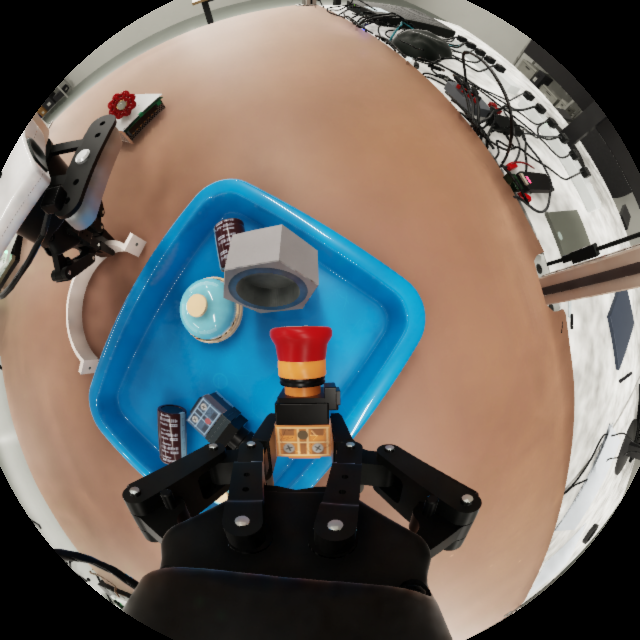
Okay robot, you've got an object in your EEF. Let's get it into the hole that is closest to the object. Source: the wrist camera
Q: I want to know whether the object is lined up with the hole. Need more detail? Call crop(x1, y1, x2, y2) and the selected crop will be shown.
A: crop(140, 250, 430, 540)
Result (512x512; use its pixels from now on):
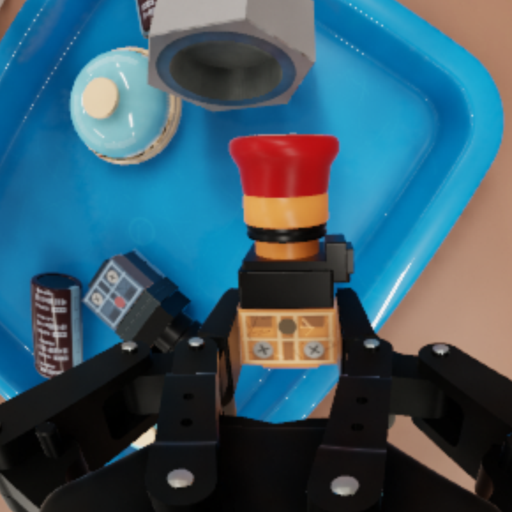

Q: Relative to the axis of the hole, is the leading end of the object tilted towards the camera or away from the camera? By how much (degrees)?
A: Towards, 22°

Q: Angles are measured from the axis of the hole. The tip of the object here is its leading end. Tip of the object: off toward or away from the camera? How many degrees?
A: Toward, 22°

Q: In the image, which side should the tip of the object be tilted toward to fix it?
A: Right

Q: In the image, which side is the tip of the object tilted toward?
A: Left
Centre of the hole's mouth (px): (225, 73)
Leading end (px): (284, 134)
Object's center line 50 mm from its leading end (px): (288, 274)
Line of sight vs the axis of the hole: 59°
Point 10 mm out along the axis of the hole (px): (223, 97)
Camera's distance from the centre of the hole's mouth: 16.2 cm
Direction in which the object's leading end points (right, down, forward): [-0.02, -1.00, 0.05]
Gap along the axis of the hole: 25 mm
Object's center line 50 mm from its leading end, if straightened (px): (285, 281)
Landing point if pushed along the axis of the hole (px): (284, 72)
